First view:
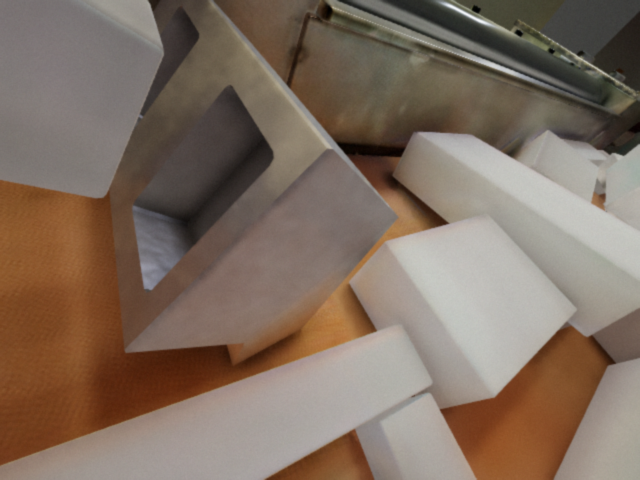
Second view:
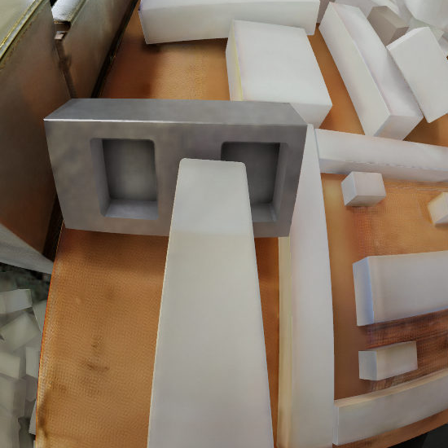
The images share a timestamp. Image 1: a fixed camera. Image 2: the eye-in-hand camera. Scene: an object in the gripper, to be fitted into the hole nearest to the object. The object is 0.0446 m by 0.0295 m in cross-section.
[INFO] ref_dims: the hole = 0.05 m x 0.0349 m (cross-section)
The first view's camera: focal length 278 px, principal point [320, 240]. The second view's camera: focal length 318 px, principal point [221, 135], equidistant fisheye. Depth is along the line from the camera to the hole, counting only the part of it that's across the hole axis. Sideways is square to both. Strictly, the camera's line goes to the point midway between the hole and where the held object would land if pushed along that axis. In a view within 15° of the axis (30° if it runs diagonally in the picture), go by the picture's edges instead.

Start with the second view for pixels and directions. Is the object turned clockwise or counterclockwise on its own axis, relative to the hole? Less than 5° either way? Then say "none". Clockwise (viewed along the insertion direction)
none
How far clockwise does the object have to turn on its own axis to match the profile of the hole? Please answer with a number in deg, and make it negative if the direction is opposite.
-3
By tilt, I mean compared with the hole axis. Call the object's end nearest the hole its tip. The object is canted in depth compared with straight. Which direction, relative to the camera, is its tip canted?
Toward the camera
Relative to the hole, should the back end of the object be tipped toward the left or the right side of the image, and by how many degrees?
Toward the right side, 2 degrees
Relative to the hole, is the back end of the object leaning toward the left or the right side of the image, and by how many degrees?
Toward the left side, 2 degrees
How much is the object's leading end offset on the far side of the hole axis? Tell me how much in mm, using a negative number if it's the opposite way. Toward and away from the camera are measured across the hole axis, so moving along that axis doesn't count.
-6
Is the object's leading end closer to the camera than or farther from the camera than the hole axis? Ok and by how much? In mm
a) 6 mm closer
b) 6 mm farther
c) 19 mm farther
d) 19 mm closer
a
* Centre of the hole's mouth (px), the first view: [188, 186]
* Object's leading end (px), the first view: [128, 105]
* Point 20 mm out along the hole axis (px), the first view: [99, 147]
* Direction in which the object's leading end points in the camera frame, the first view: [0.66, 0.13, 0.74]
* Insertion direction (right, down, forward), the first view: [0.53, 0.24, 0.81]
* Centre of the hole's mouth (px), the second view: [252, 184]
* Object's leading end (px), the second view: [209, 194]
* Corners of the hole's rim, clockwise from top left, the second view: [221, 141], [289, 142], [277, 221], [217, 221]
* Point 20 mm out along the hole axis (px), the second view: [256, 205]
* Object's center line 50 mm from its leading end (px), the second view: [208, 282]
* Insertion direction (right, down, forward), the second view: [-0.03, -0.37, 0.93]
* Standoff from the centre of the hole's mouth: 14 mm
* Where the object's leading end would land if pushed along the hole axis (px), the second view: [209, 181]
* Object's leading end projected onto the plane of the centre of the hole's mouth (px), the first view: [176, 133]
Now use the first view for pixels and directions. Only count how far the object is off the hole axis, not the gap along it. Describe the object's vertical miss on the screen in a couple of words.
Too far up
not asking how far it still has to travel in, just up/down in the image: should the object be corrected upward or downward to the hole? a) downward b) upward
a
